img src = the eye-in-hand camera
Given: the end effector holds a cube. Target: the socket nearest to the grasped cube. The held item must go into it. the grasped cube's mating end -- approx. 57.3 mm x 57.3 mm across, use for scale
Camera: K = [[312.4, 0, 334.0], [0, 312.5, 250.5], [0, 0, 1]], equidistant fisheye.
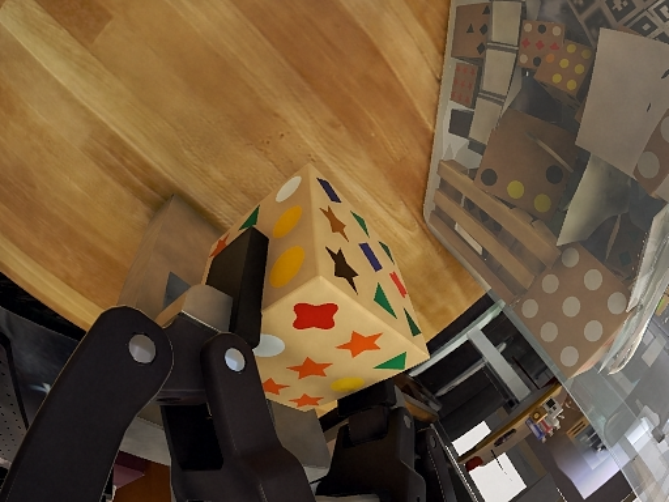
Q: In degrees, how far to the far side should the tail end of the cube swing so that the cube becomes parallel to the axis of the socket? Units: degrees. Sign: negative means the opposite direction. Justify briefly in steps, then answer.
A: If it were straight, the cube would be seen about 63° from end-on
It's seen about 49° from end-on
Its tail end leans 63 - 49 = 14° to the near side, so its leading end points to the far side
Answer: 14
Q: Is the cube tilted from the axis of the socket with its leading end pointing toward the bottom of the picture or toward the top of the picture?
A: Up
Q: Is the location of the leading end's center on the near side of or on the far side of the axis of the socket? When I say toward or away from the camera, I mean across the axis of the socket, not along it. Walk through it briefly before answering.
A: Leading end at (253, 330), socket at (218, 349)
Gap along the axis ≈ 22.0 mm
Pushed straight in, it lands at (218, 356)
Its miss has a component of 3.9 px to the near side
Scale that way ≈ 1.25 px/mm
Offset = 3.9 / 1.25 = 3.1 mm
Answer: Near side
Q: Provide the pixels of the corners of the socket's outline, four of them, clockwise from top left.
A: (169, 270), (257, 331), (277, 428), (152, 378)
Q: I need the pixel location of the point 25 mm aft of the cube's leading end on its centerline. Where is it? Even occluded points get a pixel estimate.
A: (297, 303)
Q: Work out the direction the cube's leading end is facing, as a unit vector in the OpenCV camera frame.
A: [-0.78, 0.53, 0.34]
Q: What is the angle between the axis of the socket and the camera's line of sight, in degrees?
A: 56
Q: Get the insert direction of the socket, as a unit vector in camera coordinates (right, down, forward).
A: [-0.78, 0.62, 0.11]
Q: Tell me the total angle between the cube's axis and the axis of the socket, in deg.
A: 14
